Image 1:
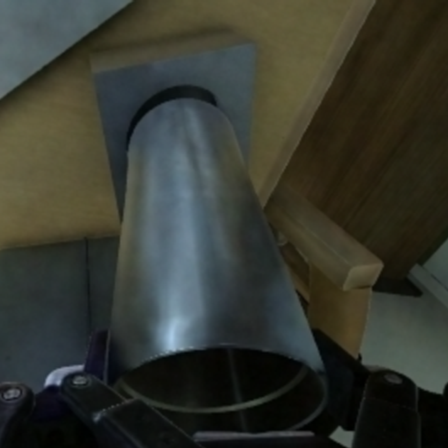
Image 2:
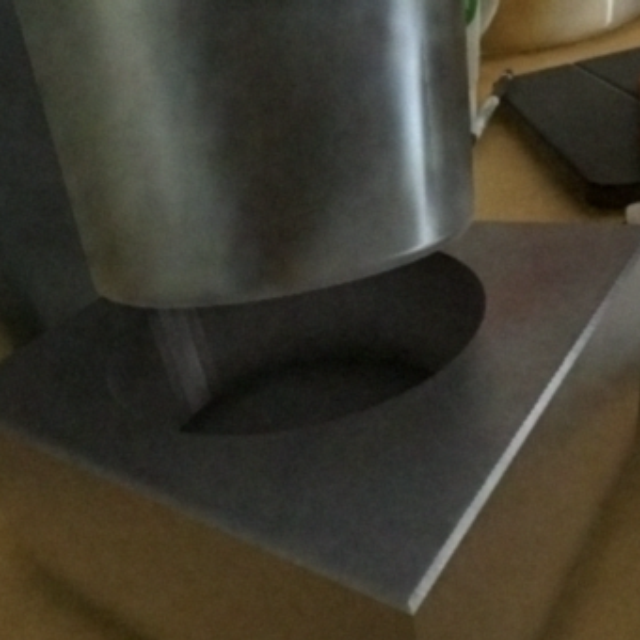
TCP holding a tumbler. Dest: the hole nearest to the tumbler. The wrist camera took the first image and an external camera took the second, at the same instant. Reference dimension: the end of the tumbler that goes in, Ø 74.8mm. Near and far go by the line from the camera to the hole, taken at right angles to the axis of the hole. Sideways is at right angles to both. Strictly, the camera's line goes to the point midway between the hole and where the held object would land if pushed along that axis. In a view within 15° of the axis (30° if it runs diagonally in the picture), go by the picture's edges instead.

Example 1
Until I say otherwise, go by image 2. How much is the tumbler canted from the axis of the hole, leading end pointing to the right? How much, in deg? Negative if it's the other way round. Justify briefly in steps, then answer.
Leading end at (278,252)
30 mm back along its center line: (251,90)
If it were straight, that would be at (243,93)
The difference has a component of 9.1 px to the right
At about 5.59 px/mm, that's 9.1 / 5.59 = 1.6 mm
Its back end leans asin(1.6 / 30) = 3° that way, so its leading end points to the left
=> -3
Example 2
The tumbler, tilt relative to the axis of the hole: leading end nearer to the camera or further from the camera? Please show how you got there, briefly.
If it were straight, the tumbler would be seen about 69° from end-on
It's seen about 79° from end-on
Its back end leans 79 - 69 = 10° further from the camera, so its leading end points nearer to the camera
=> nearer
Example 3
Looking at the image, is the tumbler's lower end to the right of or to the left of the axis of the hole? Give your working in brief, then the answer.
Leading end at (278,252), hole at (285,318)
Gap along the axis ≈ 14.3 mm
Pushed straight in, it lands at (292,314)
Its miss has a component of 7.4 px to the right
Scale that way ≈ 4.7 px/mm
Offset = 7.4 / 4.7 = 1.6 mm
=> right
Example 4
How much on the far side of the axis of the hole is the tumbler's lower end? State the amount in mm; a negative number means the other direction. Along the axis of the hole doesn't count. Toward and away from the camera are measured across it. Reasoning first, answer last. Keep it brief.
Image 2: leading end at (278,252), hole at (285,318)
Image 1: leading end at (181,150), hole at (179,143)
Let g be the gap along the axis, d the offset away from image 2's camera, and s the offset to the right in image 2
s ≈ 1.6 mm
In image 2 it looks 13.3 mm out along the axis: 0.89 g + 0.45 d = 13.3
In image 1 it looks -1.4 mm across the axis (right is positive): -0.96 d - 0.29 s = -1.4
Solving: g = 14.5 mm, d = 1.0 mm
=> +1.0
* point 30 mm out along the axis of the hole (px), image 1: (189,160)
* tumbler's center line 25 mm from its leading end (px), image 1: (183,169)
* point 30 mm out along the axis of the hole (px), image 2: (253,178)
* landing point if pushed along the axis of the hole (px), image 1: (177,142)
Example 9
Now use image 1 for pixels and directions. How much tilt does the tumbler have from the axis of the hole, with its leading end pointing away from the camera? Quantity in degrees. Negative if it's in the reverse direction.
0
